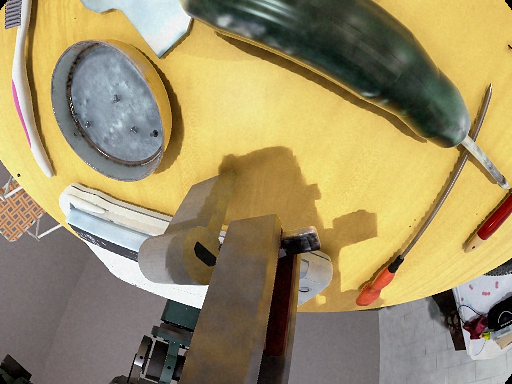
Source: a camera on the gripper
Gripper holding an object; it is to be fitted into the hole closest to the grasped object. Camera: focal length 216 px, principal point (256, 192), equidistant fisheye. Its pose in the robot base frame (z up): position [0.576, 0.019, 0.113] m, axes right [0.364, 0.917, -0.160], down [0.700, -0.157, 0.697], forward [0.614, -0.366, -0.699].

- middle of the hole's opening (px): (205, 255)
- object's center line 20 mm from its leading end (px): (271, 247)
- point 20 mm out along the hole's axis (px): (246, 250)
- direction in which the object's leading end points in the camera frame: [-0.90, 0.25, 0.37]
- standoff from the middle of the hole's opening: 6.7 mm
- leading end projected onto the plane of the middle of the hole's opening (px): (212, 255)
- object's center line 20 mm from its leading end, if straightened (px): (269, 248)

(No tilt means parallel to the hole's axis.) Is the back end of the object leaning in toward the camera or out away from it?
away

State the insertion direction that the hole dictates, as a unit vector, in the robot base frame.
[0.14, -0.99, 0.00]

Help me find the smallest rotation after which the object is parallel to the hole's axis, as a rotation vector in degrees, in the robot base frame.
[3, 0, 4]

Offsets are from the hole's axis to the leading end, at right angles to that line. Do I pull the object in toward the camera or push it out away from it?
Pull it in toward the camera, 4.3 mm.

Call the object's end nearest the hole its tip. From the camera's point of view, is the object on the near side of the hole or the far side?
The far side.

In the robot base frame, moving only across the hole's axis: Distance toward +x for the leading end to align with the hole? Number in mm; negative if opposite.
-3.7
